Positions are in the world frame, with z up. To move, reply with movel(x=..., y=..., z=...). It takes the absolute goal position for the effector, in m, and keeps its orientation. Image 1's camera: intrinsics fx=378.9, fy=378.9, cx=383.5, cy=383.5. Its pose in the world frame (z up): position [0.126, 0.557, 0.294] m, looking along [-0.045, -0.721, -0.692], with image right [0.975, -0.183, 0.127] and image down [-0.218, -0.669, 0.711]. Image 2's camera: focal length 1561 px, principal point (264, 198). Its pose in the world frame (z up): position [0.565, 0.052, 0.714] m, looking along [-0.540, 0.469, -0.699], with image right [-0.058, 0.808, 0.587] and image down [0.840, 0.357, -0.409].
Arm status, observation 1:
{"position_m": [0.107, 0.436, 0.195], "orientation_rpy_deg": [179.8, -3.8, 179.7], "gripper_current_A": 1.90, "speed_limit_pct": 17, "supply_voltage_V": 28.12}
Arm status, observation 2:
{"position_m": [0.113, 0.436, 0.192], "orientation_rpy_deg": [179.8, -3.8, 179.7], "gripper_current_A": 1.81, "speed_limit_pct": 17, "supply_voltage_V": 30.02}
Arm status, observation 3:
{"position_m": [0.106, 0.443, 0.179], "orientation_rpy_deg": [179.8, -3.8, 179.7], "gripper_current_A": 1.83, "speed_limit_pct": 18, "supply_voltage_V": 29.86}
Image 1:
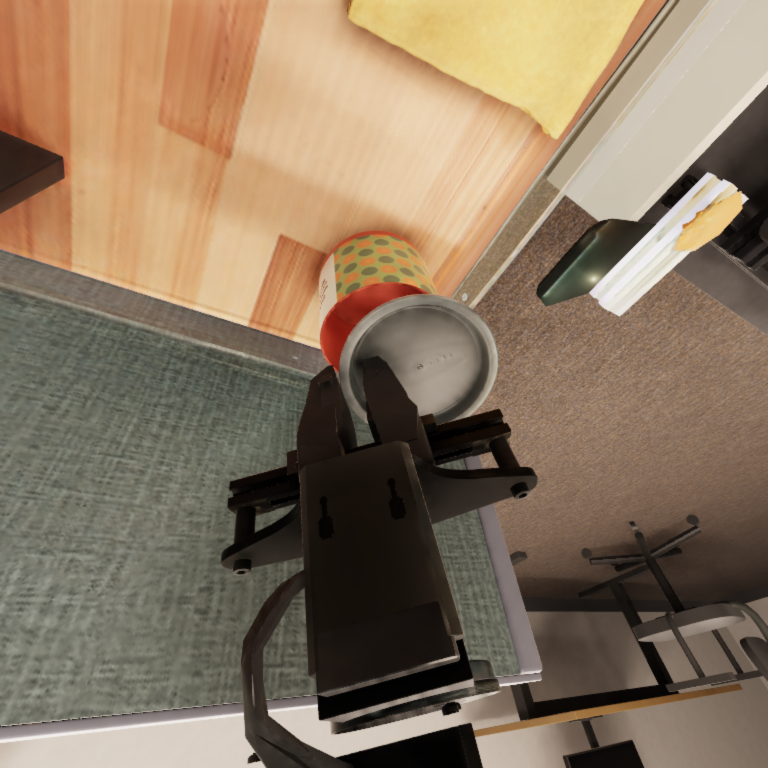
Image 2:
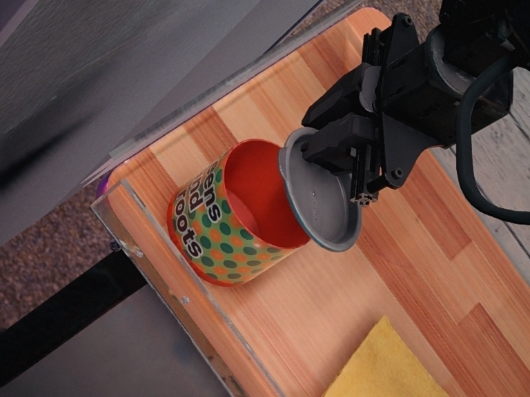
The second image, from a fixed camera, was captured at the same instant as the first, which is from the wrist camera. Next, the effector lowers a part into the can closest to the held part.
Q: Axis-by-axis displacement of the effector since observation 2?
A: [-0.007, 0.007, -0.013]

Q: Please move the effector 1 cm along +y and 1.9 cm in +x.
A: movel(x=0.125, y=0.453, z=0.179)
